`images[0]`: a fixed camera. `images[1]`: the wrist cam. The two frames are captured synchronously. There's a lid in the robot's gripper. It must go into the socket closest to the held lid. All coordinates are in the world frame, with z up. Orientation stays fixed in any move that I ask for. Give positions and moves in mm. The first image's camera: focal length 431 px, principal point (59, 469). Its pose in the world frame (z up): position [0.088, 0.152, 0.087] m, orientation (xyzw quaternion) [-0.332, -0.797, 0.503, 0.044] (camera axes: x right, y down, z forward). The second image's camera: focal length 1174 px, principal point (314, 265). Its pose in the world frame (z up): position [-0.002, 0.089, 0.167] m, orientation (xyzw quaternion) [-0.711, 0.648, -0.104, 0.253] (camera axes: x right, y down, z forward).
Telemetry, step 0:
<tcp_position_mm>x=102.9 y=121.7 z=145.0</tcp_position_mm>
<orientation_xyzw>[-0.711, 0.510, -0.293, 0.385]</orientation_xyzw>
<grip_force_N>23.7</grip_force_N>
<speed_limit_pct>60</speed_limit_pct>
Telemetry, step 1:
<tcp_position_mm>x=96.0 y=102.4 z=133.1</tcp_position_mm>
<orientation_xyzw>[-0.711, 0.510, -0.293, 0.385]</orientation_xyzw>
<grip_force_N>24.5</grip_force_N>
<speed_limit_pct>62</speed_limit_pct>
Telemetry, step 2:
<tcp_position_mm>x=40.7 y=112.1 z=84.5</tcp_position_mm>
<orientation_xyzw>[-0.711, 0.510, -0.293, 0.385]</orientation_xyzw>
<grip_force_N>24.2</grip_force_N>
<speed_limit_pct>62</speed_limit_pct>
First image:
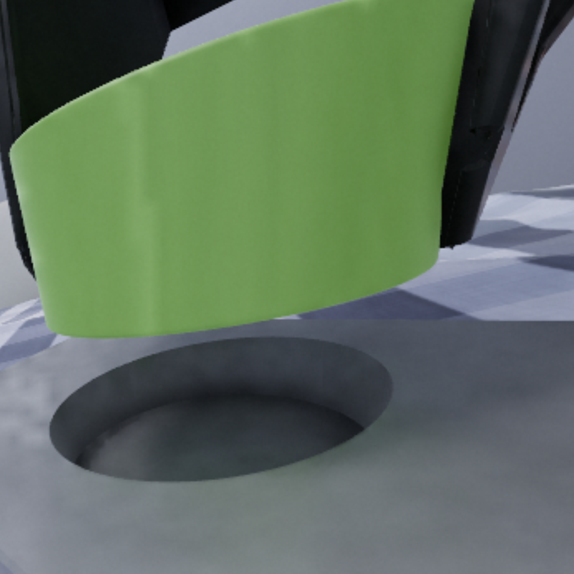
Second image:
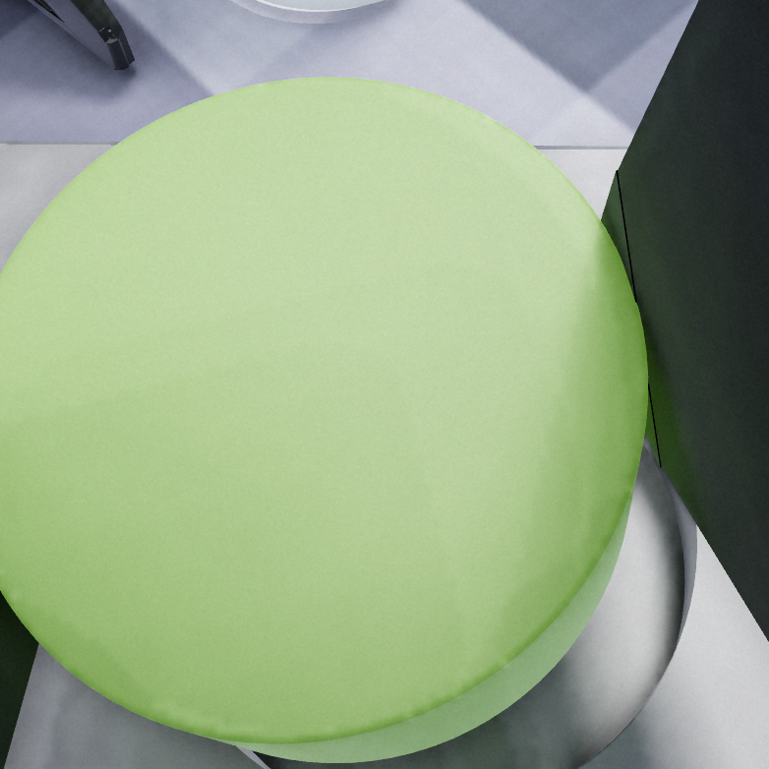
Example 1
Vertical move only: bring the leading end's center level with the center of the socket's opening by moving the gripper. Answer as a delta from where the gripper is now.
x=0.0 y=0.0 z=-16.9
